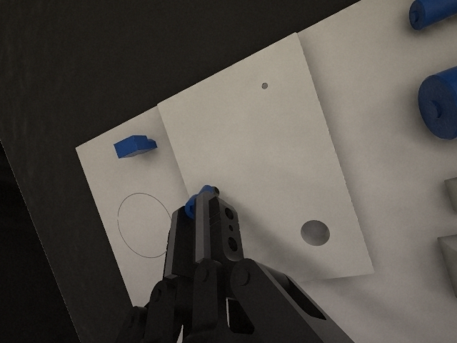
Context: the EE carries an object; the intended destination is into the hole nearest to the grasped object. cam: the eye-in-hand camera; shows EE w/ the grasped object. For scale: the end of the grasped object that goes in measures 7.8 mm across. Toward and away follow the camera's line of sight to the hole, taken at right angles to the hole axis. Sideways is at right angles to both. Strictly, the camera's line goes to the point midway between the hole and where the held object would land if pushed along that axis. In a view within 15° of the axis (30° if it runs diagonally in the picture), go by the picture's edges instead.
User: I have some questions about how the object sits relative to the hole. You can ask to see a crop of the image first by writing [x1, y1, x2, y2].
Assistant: [150, 120, 250, 220]
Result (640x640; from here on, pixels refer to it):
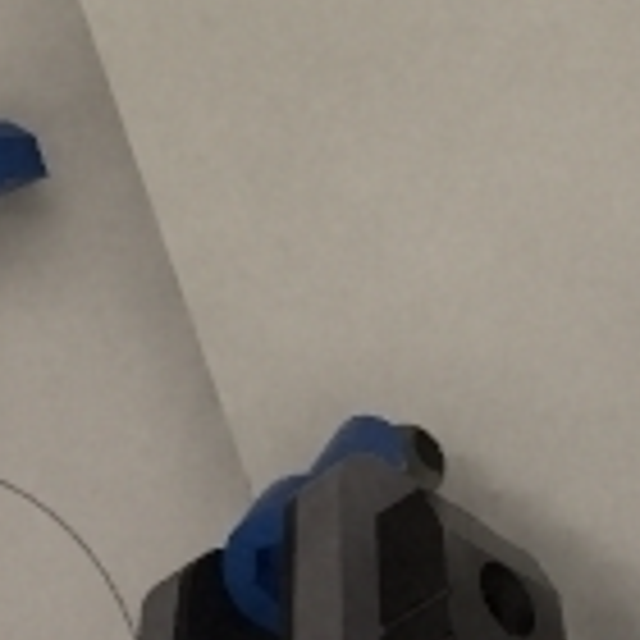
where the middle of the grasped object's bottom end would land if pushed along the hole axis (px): [417, 423]
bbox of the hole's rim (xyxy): [371, 426, 443, 502]
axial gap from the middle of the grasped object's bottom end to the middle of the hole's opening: 12.3 mm

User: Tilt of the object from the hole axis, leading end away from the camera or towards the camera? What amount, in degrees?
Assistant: Unclear from this view: somewhere between 7 degrees towards and 28 degrees away. A closer look or another angle would help.
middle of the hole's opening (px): [407, 464]
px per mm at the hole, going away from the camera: 8.0
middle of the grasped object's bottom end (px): [370, 447]

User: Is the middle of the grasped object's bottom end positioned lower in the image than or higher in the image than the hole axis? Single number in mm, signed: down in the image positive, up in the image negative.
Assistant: -3.4

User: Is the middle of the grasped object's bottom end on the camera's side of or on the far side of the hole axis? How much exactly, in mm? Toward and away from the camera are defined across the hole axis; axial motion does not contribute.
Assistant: camera's side, 3.6 mm

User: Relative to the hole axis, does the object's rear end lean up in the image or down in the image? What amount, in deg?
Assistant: Hard to tell from this view: probably between 15 degrees up and 19 degrees down. A closer look or another angle would help.
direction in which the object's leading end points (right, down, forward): [0.17, -0.33, 0.93]
